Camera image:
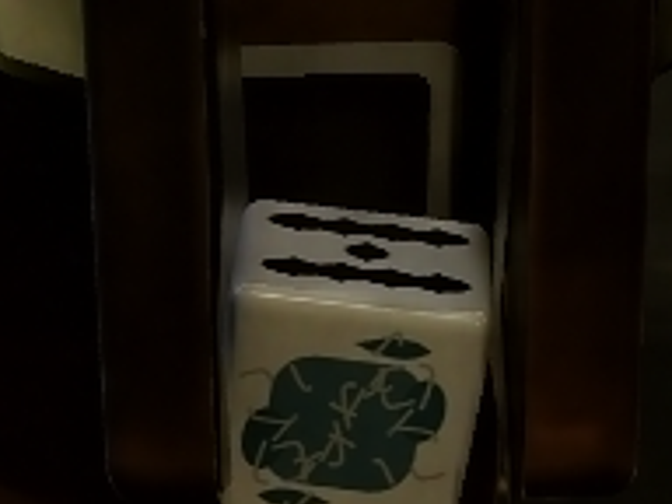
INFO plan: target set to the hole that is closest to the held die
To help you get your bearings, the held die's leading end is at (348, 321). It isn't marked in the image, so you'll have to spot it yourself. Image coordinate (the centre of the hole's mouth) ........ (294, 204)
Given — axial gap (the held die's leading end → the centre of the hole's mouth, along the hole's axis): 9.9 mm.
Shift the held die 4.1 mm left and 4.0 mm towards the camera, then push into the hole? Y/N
No. Turn the held die 8.3 degrees counterclockwise, as seen from its rear end. Then make that move, and push it straight in.
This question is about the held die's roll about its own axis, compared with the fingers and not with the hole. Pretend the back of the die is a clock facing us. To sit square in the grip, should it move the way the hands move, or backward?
It should move backward, 9.7°.
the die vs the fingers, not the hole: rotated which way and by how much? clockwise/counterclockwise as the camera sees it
clockwise, 9.7°
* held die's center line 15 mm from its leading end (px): (345, 421)
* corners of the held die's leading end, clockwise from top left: (246, 187), (493, 220), (446, 450), (212, 416)
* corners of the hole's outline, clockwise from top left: (160, 74), (432, 72), (424, 330), (166, 328)
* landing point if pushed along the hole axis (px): (351, 263)
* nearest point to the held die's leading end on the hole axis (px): (288, 260)
